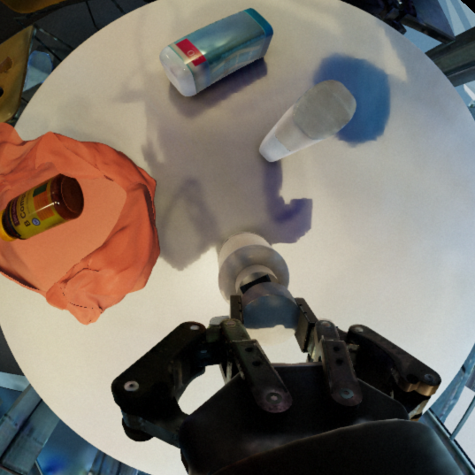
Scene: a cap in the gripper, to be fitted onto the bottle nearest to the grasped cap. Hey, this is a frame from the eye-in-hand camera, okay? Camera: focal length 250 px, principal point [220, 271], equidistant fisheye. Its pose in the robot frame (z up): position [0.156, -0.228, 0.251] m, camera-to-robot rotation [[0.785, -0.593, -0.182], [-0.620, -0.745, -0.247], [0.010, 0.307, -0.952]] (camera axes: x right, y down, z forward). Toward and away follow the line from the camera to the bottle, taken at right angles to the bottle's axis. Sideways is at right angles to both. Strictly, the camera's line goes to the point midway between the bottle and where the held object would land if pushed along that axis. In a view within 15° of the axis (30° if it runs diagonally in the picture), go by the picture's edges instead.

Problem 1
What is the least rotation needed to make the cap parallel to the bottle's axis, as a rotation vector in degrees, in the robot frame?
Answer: [-2, 5, 0]
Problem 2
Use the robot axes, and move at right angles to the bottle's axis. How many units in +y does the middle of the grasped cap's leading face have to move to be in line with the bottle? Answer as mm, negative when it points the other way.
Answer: 10.1
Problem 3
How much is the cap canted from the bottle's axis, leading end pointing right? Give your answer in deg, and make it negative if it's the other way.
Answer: 5
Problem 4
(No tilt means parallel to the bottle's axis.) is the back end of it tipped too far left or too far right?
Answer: left
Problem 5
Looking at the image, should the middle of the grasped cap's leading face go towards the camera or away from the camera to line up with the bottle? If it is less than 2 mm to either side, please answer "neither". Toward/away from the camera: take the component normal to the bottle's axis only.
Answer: towards
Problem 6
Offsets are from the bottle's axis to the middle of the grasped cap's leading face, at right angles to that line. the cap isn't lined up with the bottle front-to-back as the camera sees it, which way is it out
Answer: back, away from the camera
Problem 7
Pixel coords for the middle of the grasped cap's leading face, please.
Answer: [266, 307]
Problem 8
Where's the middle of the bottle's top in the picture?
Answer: [259, 293]
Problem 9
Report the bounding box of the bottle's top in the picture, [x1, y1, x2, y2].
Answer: [236, 271, 281, 313]
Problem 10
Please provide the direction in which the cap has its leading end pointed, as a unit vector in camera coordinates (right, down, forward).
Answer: [0.04, -0.38, 0.92]
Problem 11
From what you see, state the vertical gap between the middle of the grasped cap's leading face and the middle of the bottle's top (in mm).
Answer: 3.2 mm
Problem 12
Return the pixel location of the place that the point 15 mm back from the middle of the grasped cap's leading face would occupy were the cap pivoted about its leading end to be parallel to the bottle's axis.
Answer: [270, 317]
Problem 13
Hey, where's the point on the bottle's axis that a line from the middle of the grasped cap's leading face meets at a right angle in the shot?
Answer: [260, 295]
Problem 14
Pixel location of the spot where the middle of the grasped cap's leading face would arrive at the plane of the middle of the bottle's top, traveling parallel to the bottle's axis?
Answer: [265, 305]
